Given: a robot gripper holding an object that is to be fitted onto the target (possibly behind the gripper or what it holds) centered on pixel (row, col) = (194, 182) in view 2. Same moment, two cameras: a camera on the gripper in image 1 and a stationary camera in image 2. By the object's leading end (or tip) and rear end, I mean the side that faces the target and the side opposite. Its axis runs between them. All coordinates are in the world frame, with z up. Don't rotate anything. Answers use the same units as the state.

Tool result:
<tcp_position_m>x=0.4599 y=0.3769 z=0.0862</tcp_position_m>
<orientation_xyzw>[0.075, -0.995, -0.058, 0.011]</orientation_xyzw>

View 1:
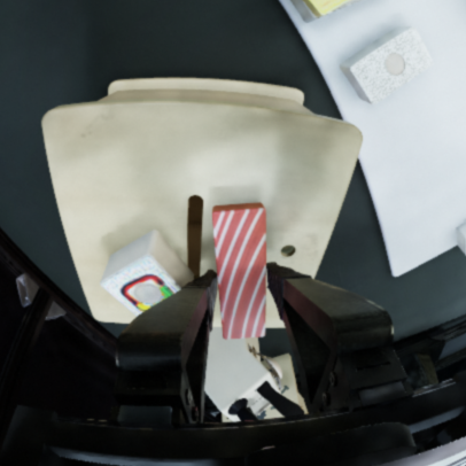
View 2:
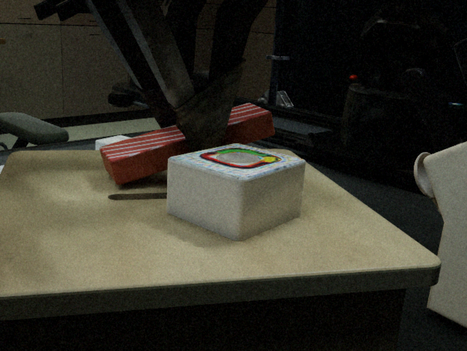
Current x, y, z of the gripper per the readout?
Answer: x=0.4599 y=0.3769 z=0.0862
